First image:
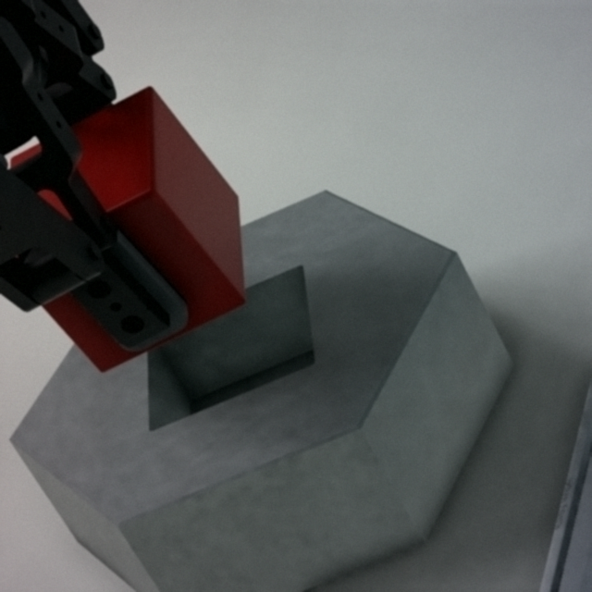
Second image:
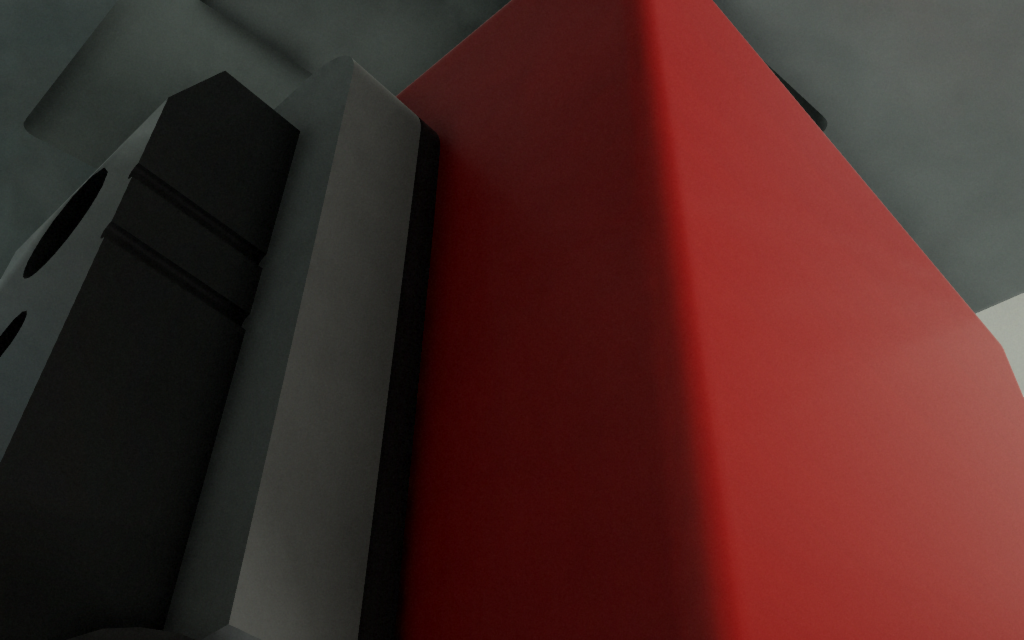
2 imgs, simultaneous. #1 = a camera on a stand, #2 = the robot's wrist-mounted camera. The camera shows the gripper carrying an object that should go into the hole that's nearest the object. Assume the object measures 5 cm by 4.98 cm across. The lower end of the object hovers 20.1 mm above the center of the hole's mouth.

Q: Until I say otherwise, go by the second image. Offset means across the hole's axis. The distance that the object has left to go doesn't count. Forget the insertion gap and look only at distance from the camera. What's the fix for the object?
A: Move it toward the camera.

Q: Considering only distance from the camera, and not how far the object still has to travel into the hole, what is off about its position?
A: It is too far from the camera

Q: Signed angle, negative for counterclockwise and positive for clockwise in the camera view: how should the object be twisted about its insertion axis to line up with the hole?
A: -4°

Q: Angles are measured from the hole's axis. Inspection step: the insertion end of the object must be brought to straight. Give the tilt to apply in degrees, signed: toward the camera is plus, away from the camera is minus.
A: 9°

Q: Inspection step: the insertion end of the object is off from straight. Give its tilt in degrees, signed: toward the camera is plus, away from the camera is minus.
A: -9°

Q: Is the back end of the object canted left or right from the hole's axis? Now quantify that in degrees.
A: 1° left

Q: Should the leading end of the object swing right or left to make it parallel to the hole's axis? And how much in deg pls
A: 1° left

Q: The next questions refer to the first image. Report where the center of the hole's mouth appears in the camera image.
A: [227, 346]

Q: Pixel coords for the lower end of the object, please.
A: [172, 284]

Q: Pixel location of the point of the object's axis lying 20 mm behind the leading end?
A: [135, 241]

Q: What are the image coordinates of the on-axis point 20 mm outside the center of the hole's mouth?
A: [198, 295]

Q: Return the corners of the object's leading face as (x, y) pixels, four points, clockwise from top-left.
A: [101, 265], [240, 196], [247, 305], [101, 375]

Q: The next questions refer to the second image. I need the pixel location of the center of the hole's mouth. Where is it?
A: [420, 127]

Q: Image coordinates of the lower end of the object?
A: [576, 321]

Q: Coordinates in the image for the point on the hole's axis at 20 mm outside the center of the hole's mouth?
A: [403, 302]

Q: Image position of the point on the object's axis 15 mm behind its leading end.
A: [579, 470]

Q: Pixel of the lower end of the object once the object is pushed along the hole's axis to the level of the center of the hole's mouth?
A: [573, 145]

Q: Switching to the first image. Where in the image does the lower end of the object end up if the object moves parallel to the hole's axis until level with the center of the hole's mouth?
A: [201, 334]

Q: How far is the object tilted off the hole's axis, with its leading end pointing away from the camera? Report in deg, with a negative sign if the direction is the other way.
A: 5

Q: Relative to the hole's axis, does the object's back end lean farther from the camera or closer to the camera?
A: closer
